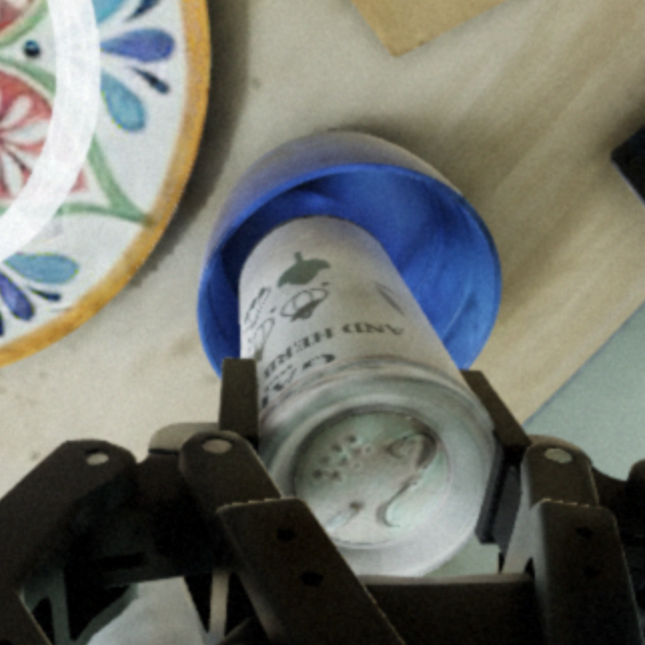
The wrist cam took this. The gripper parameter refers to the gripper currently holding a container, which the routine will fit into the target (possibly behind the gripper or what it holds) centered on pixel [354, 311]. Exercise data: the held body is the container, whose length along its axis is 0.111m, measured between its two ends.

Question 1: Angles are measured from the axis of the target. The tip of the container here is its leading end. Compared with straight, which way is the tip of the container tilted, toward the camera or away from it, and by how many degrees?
Away from the camera, 11°
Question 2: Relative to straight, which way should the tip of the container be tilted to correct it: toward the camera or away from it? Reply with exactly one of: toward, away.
toward
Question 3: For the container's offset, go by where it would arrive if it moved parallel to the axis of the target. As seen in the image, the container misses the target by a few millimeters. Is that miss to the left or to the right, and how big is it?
To the left, 9 mm
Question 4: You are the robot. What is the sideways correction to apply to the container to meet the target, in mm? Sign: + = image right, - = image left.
+9 mm
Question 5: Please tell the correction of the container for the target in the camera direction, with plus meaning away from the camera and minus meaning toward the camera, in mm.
+22 mm
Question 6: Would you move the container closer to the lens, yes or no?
No
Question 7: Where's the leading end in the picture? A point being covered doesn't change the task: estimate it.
(318, 291)
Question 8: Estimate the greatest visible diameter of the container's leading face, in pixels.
158 px
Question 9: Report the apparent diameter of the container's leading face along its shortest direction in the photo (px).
149 px
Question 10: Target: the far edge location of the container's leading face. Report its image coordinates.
(339, 360)
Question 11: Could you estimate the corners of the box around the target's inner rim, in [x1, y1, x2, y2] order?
[204, 171, 495, 425]
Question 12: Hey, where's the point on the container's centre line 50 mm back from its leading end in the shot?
(336, 358)
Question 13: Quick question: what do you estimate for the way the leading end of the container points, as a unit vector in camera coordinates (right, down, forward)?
[-0.01, -0.37, 0.93]
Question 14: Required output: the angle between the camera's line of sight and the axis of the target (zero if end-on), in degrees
34 deg
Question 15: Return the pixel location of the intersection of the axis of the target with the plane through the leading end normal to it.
(362, 337)
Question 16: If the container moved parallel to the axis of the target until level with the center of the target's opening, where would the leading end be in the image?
(311, 266)
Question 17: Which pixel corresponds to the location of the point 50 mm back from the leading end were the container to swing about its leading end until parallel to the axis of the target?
(344, 389)
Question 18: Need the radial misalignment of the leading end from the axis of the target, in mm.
24 mm
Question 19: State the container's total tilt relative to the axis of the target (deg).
11 deg
